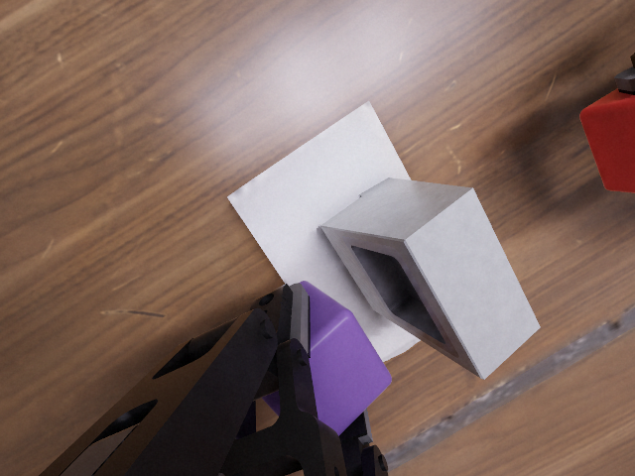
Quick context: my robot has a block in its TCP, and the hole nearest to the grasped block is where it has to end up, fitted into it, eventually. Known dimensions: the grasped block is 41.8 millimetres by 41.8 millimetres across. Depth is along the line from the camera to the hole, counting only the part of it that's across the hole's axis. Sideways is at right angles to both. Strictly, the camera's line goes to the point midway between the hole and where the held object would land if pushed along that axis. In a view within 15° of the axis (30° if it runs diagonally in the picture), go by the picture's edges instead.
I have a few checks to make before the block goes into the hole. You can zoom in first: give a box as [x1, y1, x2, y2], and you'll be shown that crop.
[230, 146, 560, 476]
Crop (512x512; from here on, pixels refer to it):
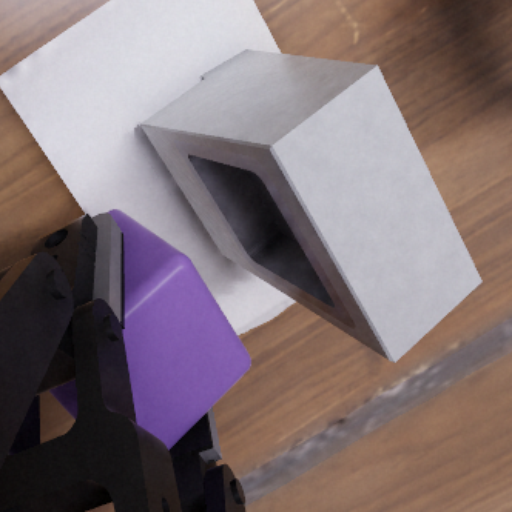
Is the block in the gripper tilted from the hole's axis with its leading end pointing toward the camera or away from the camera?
away
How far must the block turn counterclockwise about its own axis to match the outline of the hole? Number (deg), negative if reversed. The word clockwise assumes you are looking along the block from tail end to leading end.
9.9
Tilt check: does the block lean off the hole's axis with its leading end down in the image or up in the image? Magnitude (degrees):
3.4° up
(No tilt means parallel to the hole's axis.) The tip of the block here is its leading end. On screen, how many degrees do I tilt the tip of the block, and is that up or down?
3.4°, down
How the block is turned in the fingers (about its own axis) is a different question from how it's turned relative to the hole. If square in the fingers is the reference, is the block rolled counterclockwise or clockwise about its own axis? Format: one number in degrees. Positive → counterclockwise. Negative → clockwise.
-0.8
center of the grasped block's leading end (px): (181, 278)
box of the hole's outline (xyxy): [185, 153, 338, 311]
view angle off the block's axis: 80.0°
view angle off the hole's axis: 73.7°
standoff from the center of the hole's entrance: 25.8 mm
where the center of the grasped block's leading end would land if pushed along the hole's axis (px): (252, 222)
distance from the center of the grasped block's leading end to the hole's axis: 0.6 mm
